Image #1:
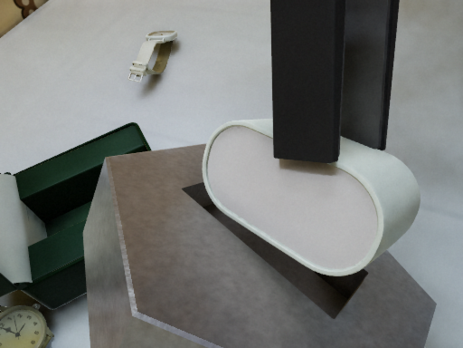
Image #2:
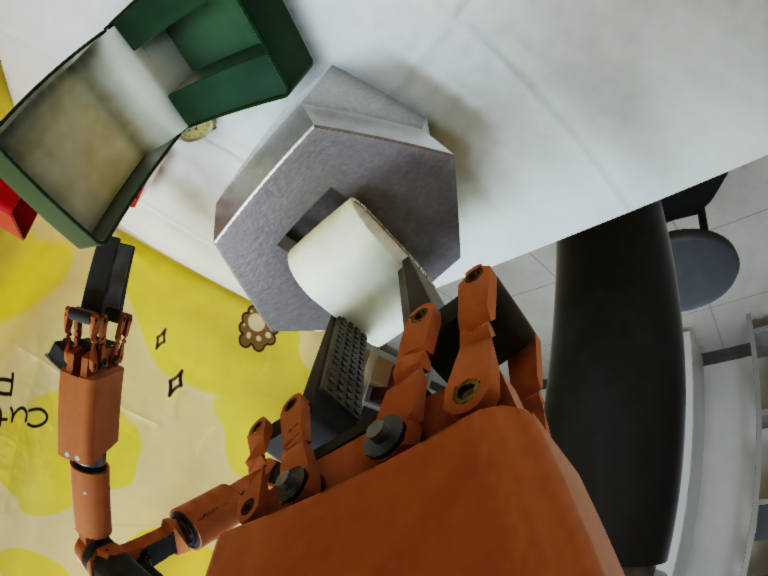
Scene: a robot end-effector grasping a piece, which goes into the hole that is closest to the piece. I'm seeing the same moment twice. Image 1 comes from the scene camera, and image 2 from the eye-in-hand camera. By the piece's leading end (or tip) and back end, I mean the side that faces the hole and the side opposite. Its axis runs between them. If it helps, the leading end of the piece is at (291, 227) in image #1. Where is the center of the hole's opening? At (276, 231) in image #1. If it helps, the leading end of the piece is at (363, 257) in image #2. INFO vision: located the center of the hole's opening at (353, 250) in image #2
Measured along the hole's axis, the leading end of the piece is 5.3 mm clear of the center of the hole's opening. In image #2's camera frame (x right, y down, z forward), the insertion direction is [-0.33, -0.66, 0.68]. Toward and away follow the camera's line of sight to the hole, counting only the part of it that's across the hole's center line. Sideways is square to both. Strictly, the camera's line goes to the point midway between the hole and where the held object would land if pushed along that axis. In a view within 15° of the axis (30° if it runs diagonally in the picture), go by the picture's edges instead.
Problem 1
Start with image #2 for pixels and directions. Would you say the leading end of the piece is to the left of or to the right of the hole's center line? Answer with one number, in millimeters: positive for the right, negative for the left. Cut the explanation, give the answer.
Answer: 3.3
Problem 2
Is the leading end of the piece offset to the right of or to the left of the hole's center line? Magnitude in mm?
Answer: 3.3 mm right
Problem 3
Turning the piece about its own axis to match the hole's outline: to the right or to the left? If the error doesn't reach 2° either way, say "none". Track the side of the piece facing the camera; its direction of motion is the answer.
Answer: Left
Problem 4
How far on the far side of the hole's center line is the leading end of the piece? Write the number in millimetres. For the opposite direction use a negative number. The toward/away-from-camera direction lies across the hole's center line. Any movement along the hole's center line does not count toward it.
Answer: 3.4
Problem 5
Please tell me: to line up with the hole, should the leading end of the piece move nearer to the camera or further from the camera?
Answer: Nearer
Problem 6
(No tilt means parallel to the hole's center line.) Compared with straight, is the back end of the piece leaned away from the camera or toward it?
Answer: Toward the camera
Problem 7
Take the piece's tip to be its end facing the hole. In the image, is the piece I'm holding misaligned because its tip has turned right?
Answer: Yes
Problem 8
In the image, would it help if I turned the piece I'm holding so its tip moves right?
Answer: No
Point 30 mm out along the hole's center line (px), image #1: (310, 172)
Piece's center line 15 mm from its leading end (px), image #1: (302, 195)
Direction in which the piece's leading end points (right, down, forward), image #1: [-0.24, 0.91, 0.35]
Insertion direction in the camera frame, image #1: [-0.39, 0.82, 0.42]
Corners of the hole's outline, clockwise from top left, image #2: (331, 185), (418, 255), (369, 299), (276, 244)
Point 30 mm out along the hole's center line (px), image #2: (369, 284)
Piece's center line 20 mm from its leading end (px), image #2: (368, 277)
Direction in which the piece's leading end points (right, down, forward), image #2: [-0.20, -0.58, 0.79]
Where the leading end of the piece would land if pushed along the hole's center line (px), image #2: (360, 251)
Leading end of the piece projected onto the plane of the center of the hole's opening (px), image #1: (286, 236)
